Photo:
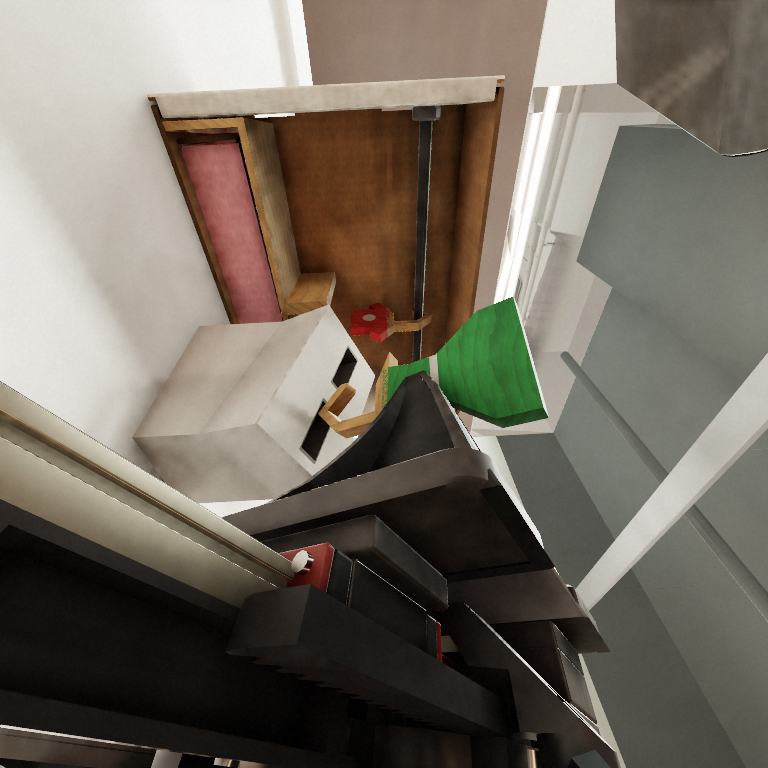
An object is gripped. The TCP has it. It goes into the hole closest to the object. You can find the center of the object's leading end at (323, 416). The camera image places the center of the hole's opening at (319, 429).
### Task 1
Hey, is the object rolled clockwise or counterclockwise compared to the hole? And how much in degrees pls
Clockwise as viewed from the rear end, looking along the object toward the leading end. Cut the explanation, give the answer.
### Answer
15 deg counterclockwise

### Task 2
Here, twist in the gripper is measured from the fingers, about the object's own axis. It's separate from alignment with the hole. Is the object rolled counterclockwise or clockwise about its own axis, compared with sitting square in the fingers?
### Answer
Counterclockwise

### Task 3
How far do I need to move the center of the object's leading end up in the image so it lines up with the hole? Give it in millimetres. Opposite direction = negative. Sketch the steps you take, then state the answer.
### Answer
Leading end at (323, 416), hole at (319, 429)
Gap along the axis ≈ 3.1 mm
Pushed straight in, it lands at (317, 417)
Its miss has a component of 11.9 px up in the image
Scale that way ≈ 2.31 px/mm
Offset = 11.9 / 2.31 = 5.2 mm
So: -5.2

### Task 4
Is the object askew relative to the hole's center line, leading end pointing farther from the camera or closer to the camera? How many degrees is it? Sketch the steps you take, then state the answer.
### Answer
Leading end at (323, 416)
50 mm back along its center line: (427, 383)
If it were straight, that would be at (431, 398)
The difference has a component of 0.8 px closer to the camera
At about 0.97 px/mm, that's 0.8 / 0.97 = 0.8 mm
Its rear end leans asin(0.8 / 50) = 1° that way, so its leading end points farther from the camera
So: 1 deg farther

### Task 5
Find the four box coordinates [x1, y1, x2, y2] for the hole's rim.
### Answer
[301, 400, 334, 461]

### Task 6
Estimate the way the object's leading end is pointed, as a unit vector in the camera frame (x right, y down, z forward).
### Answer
[-0.84, 0.29, 0.47]
